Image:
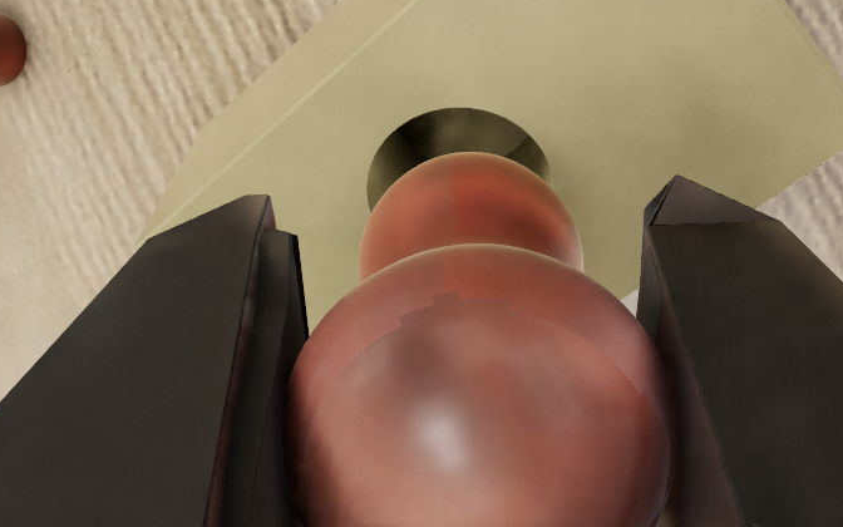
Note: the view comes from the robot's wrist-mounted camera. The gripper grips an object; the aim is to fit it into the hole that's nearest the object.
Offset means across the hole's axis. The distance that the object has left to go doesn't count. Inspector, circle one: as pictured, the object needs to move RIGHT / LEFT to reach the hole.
Left
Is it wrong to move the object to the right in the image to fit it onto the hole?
Yes
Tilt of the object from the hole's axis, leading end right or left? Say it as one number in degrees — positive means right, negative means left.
-1
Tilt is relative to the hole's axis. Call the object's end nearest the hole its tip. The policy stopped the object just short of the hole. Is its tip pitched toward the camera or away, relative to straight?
Its tip is pitched away from the camera.
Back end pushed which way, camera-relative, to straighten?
Away from the camera.
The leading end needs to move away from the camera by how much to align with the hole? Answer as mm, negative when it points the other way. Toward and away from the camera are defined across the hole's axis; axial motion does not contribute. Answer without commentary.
5.0
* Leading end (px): (469, 249)
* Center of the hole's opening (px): (460, 193)
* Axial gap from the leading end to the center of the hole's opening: 22.7 mm
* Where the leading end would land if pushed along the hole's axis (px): (471, 161)
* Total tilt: 16°
